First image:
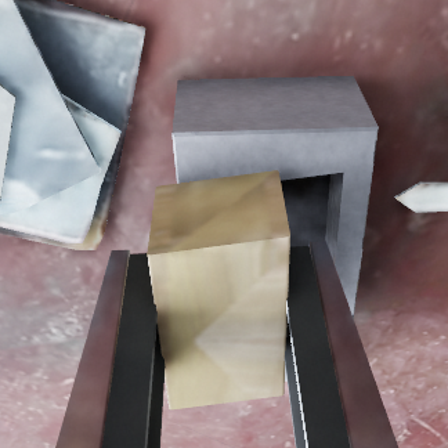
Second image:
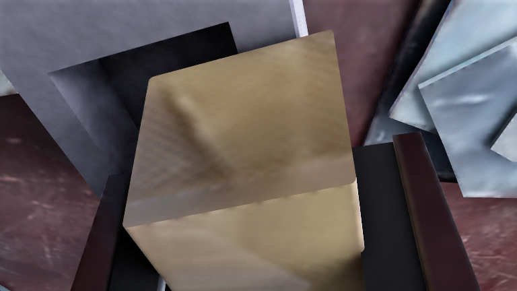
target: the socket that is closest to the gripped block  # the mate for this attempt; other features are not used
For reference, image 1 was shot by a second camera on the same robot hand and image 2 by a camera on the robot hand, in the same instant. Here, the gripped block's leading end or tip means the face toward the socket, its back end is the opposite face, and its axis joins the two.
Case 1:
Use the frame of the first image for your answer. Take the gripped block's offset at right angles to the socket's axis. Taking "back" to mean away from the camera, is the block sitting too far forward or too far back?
too far forward

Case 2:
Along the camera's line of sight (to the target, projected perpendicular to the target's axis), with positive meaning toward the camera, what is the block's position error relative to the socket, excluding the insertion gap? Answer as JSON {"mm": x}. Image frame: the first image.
{"mm": 4}

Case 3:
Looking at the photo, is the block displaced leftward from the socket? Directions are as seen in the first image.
Yes
